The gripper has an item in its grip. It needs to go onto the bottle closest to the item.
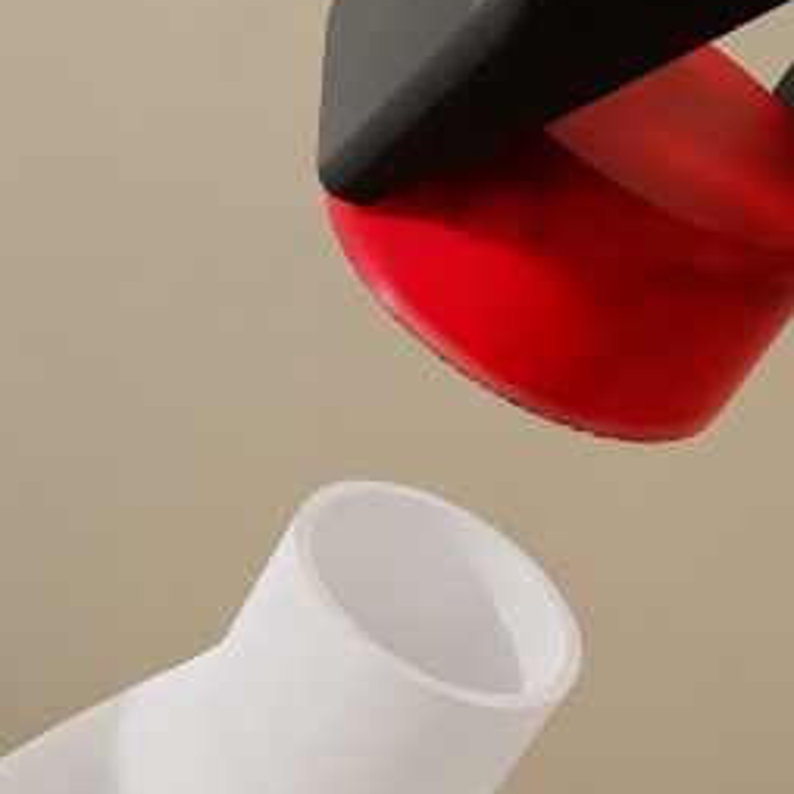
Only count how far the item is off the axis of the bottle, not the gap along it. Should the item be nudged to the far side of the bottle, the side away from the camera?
Yes

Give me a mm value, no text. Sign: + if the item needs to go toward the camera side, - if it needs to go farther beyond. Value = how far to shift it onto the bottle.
-4.1

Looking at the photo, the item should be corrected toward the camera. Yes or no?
No

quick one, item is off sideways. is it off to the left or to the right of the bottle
to the left

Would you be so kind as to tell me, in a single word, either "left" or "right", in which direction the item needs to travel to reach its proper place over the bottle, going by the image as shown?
right

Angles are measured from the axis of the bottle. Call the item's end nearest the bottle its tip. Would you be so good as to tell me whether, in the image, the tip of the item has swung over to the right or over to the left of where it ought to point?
It has swung 2° over to the left.

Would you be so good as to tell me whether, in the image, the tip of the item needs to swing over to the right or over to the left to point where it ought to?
It needs to swing 2° over to the right.

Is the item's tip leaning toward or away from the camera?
It's leaning away from the camera.
